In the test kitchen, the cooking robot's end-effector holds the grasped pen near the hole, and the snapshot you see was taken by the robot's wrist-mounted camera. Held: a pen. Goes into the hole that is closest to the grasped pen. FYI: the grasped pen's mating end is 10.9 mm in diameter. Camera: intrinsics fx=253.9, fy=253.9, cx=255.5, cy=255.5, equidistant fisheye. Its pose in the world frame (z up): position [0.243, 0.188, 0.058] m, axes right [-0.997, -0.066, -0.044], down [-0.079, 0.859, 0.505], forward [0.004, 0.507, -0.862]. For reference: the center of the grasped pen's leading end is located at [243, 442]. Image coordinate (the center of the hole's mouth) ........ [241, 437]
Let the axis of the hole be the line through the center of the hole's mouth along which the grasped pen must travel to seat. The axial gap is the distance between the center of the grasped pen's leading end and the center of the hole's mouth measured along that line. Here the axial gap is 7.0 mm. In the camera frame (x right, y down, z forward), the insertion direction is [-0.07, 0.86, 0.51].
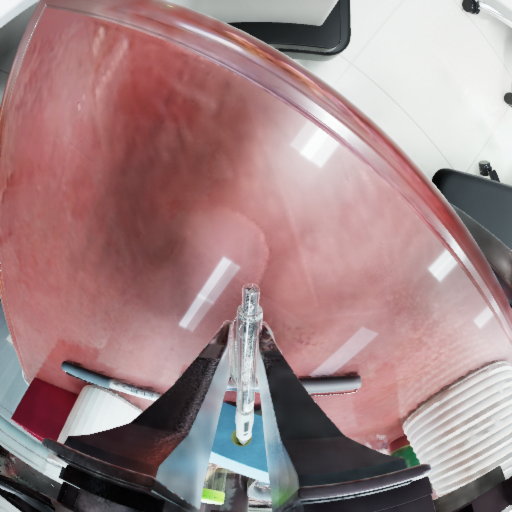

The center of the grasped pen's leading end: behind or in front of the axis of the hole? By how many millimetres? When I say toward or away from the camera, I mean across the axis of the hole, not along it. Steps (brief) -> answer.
Leading end at [243, 442], hole at [241, 437]
Gap along the axis ≈ 7.0 mm
Pushed straight in, it lands at [243, 445]
Its miss has a component of 7.9 px toward the viewer
Scale that way ≈ 1.13 px/mm
Offset = 7.9 / 1.13 = 7.0 mm
=> in front, 7.0 mm
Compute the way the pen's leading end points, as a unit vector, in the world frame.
[-0.02, 1.00, 0.07]
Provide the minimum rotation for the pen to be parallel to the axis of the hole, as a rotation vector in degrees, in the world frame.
[-4, 0, -1]
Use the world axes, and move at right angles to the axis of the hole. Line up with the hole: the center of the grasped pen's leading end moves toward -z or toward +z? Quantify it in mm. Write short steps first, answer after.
Move to the right ≈ -1.8 mm, along [-1.00, 0.00, 0.00]
Move away from the viewer ≈ 7.0 mm, along [0.00, 0.00, -1.00]
z: -1.8 × 0.0 + 7.0 × -1.0 = -7.0 mm
=> -z, 7.0 mm
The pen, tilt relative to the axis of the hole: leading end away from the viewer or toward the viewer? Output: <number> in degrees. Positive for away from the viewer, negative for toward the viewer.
-4
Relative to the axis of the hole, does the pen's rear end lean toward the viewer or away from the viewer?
away
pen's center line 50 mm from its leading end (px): [244, 414]
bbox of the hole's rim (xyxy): [232, 429, 250, 445]
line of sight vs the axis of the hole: 18 deg
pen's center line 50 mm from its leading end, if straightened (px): [245, 419]
